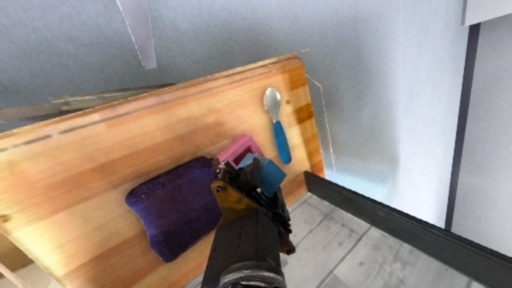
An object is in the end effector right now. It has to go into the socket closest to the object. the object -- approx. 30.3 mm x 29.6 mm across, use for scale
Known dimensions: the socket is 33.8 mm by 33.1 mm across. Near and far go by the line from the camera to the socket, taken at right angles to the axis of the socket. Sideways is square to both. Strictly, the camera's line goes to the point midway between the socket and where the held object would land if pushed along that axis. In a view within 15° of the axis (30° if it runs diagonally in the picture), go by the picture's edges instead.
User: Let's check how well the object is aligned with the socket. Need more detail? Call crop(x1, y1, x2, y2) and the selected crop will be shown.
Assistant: crop(200, 110, 300, 210)
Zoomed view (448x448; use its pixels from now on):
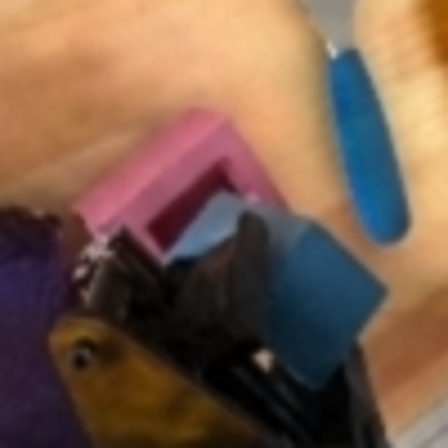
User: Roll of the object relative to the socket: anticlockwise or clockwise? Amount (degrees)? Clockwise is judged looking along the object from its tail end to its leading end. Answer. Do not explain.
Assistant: 10° anticlockwise
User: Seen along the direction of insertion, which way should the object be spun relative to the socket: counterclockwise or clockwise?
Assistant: It should be spun clockwise.
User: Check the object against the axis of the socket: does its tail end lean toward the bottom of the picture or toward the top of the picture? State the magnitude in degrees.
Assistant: 1° up
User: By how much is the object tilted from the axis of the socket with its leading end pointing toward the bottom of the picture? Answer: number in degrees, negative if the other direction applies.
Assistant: 1
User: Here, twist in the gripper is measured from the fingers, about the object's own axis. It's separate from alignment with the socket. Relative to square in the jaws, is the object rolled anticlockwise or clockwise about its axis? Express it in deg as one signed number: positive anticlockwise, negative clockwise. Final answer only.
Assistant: 6
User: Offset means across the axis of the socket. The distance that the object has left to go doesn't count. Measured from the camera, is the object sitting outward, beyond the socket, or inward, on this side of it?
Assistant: Outward
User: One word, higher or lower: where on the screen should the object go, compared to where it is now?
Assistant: higher
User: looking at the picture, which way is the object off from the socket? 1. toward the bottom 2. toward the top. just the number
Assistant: 1
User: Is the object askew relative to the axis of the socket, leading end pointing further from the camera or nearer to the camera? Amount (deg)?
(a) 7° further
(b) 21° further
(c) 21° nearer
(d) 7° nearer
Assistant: a
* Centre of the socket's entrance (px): (214, 228)
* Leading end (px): (222, 255)
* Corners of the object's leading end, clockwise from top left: (219, 187), (283, 245), (225, 322), (156, 266)
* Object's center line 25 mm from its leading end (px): (255, 273)
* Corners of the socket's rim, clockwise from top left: (142, 226), (225, 153), (278, 229), (202, 301)
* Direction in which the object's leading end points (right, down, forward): [-0.40, -0.07, 0.91]
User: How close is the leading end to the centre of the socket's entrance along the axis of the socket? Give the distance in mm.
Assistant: Unclear from this far: about 0 to 10 mm. A closer look would help.
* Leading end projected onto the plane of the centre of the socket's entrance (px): (215, 251)
